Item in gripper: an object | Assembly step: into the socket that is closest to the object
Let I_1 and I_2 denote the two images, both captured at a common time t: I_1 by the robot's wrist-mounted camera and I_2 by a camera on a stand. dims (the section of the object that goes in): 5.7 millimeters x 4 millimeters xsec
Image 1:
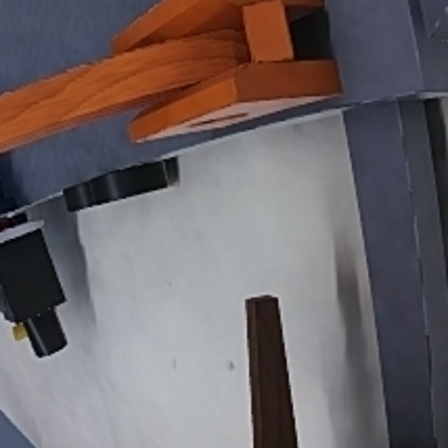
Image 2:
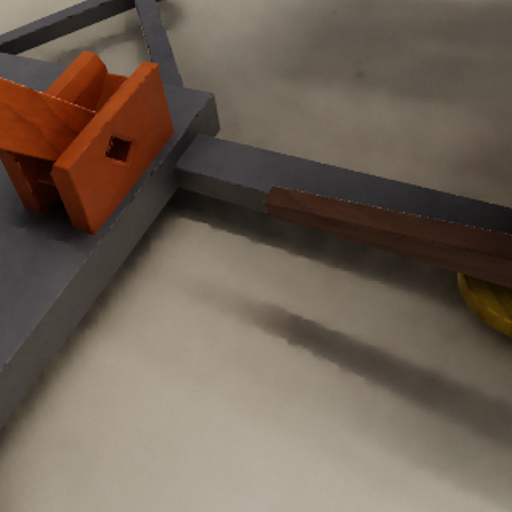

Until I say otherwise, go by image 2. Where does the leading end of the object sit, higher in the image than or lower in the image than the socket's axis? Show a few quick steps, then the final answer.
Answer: Leading end at (270, 201), socket at (120, 149)
Gap along the axis ≈ 32.0 mm
Pushed straight in, it lands at (119, 157)
Its miss has a component of 8.0 px down in the image
Scale that way ≈ 4.86 px/mm
Offset = 8.0 / 4.86 = 1.6 mm
Answer: lower

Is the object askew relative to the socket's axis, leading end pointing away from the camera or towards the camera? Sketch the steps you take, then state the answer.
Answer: If it were straight, the object would be seen about 72° from end-on
It's seen about 65° from end-on
Its back end leans 72 - 65 = 7° towards the camera, so its leading end points away from the camera
Answer: away

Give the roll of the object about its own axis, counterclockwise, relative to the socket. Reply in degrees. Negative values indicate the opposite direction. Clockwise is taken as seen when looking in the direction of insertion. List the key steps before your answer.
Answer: Across its leading end, its midline runs from (265, 210) to (275, 192)
Matched to the socket, that would run from (267, 212) to (273, 190)
So it's rolled about 26° clockwise
Answer: -26

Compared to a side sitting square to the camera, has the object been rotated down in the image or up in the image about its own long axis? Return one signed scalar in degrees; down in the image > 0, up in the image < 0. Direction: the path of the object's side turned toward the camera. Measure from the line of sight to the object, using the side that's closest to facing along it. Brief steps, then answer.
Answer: Across its leading end, its midline runs from (265, 210) to (275, 192)
Square to the camera, that would run from (267, 212) to (273, 190)
So it's rolled about 27° up in the image
Answer: -27

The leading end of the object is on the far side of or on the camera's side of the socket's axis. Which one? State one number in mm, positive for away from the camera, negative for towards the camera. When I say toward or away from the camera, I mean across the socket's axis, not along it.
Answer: 0.6

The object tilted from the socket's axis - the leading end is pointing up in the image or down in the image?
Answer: down

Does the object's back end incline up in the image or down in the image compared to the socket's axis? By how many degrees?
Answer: 2° up
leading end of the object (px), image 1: (261, 297)
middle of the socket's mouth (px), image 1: (217, 119)
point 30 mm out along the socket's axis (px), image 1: (255, 289)
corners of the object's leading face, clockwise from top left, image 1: (244, 298), (269, 294), (279, 297), (253, 301)
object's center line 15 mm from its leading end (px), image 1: (269, 377)
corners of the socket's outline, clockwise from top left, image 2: (113, 134), (134, 141), (127, 163), (106, 158)
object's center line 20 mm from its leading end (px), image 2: (392, 231)
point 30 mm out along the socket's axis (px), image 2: (261, 189)
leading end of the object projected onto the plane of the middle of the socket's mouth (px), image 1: (221, 119)

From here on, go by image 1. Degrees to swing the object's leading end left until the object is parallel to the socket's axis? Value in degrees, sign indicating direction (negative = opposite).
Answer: 7

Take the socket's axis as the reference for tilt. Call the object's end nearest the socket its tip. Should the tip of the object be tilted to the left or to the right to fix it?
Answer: The tip should be tilted to the left.
